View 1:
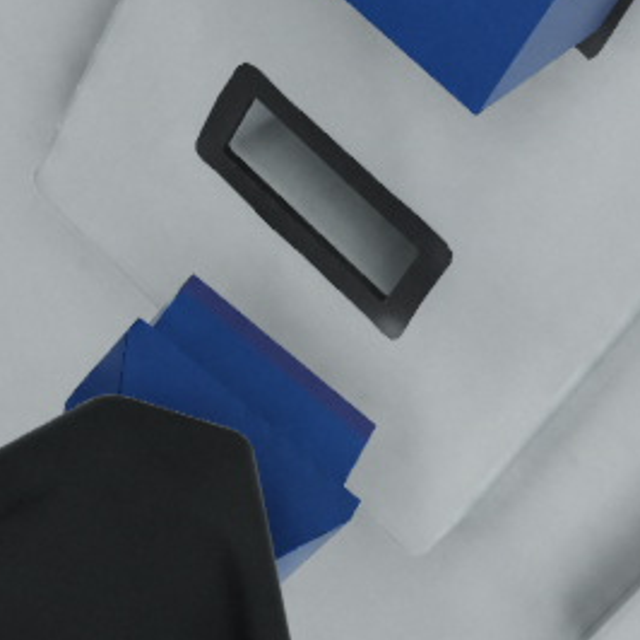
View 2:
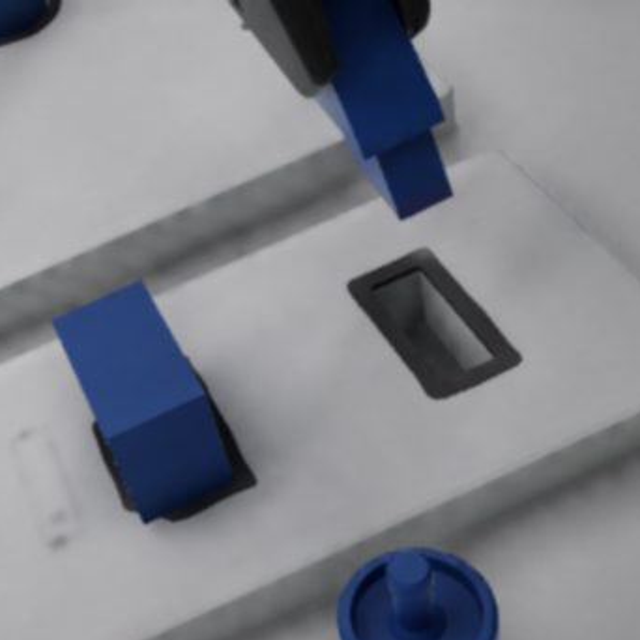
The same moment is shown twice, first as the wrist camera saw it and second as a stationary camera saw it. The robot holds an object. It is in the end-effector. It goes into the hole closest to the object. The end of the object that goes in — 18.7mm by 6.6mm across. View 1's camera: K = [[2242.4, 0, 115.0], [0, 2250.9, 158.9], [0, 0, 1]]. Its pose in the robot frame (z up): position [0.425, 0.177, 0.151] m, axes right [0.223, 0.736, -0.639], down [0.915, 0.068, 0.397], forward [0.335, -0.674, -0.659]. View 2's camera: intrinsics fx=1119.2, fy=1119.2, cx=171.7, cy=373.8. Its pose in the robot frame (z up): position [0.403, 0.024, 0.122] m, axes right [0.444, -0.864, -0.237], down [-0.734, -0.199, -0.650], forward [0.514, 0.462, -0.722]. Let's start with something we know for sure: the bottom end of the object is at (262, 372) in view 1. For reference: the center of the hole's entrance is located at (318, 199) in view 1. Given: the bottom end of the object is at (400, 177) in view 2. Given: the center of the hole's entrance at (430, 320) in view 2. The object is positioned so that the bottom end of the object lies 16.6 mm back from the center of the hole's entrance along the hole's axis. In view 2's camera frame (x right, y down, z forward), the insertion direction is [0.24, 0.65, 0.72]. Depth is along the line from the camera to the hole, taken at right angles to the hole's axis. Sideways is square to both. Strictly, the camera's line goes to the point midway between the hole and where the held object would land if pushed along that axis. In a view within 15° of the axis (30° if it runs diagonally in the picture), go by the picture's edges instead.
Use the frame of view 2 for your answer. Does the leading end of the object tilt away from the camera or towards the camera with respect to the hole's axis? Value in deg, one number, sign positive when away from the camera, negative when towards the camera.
-10
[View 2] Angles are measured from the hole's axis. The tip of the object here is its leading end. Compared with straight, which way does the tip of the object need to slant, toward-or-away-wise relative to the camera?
Away from the camera
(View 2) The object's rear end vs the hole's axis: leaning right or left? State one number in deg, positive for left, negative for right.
12
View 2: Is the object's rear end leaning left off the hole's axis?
Yes
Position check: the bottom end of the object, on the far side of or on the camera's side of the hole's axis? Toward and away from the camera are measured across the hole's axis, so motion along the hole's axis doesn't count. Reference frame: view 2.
Far side
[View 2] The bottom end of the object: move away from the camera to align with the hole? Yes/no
No
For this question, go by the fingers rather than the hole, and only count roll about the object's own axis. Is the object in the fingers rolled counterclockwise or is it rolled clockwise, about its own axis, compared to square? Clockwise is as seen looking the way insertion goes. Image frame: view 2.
Clockwise
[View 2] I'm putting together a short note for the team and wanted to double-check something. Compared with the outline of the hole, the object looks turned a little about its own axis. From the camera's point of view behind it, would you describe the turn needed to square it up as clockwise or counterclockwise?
Counterclockwise
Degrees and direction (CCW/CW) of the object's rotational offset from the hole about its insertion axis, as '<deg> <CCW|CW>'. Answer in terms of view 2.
6 CW
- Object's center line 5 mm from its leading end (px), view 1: (239, 407)
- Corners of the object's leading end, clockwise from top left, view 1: (192, 272), (377, 425), (331, 470), (151, 320)
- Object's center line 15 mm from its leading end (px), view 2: (359, 69)
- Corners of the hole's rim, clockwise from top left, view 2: (368, 287), (419, 264), (498, 357), (442, 382)
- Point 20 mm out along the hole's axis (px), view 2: (418, 200)
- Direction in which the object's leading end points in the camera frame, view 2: [0.42, 0.73, 0.54]
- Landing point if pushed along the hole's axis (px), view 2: (412, 275)
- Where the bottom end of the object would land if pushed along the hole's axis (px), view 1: (380, 281)
